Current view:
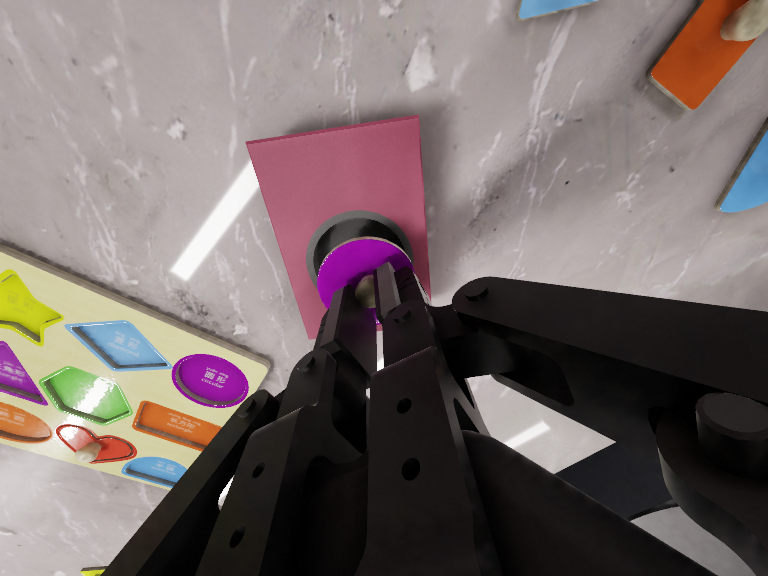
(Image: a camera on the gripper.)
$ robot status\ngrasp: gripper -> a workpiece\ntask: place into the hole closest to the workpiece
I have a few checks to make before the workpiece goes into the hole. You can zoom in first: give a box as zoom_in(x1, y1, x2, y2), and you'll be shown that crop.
zoom_in(290, 180, 460, 350)
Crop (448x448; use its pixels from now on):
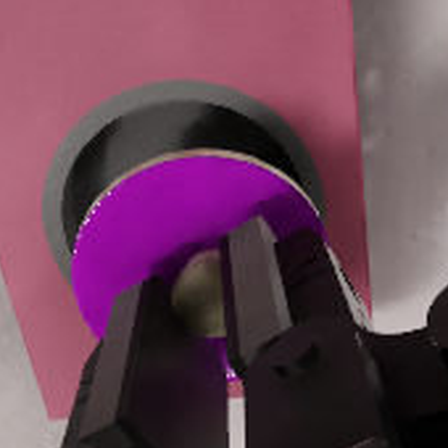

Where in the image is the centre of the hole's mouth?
[185, 222]

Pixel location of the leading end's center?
[203, 270]

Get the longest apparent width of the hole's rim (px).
246 px

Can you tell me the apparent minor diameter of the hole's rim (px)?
226 px

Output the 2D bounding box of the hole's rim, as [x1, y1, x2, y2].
[62, 100, 307, 328]

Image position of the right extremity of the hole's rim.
[306, 236]

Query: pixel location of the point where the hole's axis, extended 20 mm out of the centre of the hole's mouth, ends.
[178, 273]

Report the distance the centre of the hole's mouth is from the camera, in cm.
13.2 cm

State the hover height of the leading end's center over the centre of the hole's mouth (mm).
10.4 mm

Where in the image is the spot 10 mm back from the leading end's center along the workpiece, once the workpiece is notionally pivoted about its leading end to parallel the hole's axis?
[201, 298]

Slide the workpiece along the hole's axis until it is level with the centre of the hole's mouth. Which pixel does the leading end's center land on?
[205, 244]

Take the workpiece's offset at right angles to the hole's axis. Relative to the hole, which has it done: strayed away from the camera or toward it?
away

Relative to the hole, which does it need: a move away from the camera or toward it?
toward

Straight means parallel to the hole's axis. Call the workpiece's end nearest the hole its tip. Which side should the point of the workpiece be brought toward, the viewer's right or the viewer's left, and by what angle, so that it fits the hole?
The viewer's right, 3°

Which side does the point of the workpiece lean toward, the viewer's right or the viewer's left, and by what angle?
The viewer's left, 3°

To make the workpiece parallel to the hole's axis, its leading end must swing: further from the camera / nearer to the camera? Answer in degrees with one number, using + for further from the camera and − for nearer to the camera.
2
